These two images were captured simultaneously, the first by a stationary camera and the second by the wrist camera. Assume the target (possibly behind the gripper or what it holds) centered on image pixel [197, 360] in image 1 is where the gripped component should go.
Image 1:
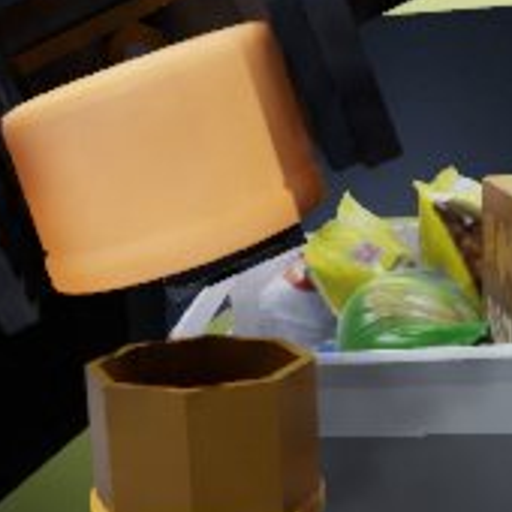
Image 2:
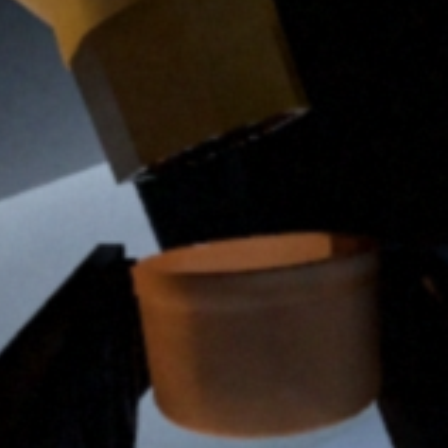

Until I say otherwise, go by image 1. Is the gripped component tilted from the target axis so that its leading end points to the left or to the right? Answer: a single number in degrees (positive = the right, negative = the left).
14
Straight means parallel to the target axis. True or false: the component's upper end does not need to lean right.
false
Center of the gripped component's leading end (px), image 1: (188,237)
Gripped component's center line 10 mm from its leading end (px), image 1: (158,149)
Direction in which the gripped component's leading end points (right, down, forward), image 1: [0.34, 0.90, 0.27]
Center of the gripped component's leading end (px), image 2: (251,251)
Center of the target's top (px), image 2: (213,148)
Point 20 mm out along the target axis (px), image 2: (268,296)
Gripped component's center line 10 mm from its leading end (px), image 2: (259,327)
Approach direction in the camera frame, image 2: [-0.36, -0.92, -0.14]
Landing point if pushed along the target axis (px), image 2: (213,148)
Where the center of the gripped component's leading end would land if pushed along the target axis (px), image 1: (197,360)
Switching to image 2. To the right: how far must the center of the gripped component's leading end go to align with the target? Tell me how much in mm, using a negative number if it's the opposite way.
0
